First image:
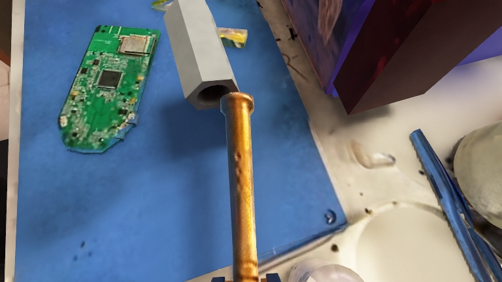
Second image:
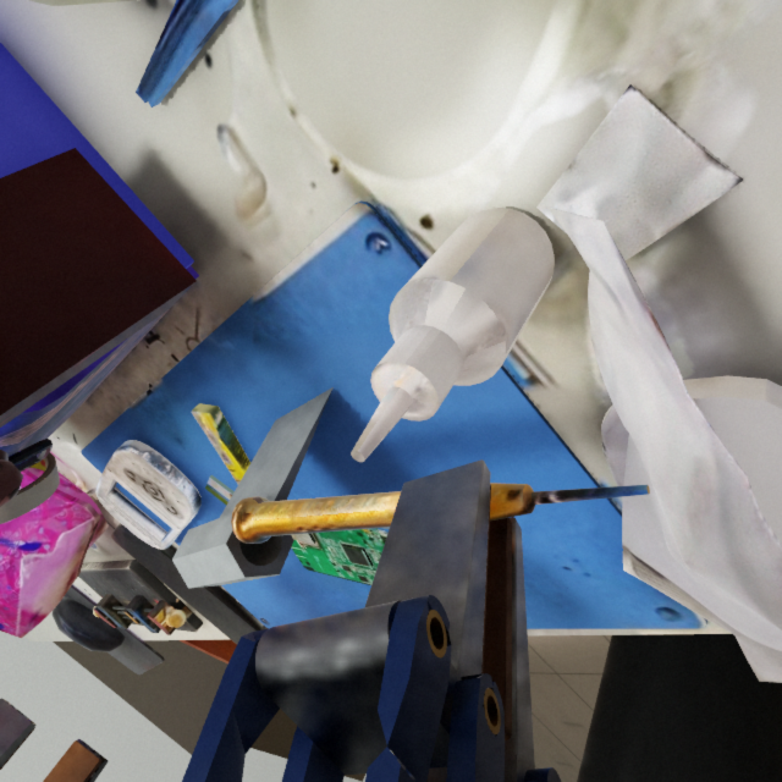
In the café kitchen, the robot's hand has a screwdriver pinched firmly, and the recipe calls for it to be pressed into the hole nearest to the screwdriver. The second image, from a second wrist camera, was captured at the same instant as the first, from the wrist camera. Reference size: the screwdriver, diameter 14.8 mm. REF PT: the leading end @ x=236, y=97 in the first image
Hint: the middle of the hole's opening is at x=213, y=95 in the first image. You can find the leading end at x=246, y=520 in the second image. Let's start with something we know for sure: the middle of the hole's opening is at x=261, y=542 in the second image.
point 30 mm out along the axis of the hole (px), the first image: x=232, y=155
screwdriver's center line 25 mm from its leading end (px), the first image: x=239, y=150
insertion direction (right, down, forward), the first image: [-0.31, -0.89, 0.35]
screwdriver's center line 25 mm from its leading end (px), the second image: x=300, y=516
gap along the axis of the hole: 3.9 mm
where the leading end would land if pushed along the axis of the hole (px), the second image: x=241, y=522
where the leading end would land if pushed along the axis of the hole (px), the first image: x=234, y=90

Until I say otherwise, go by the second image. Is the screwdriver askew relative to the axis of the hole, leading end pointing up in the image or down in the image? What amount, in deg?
9° up

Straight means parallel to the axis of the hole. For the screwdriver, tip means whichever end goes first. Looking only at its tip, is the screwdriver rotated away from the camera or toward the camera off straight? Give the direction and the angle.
Toward the camera, 13°

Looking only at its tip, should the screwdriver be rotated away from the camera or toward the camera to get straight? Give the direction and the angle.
Away from the camera, 13°

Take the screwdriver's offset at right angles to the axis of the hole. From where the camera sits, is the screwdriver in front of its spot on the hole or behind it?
in front

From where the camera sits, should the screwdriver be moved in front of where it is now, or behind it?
behind

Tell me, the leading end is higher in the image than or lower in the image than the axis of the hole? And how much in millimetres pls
8.3 mm higher

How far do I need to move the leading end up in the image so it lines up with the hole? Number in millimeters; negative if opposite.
-8.3
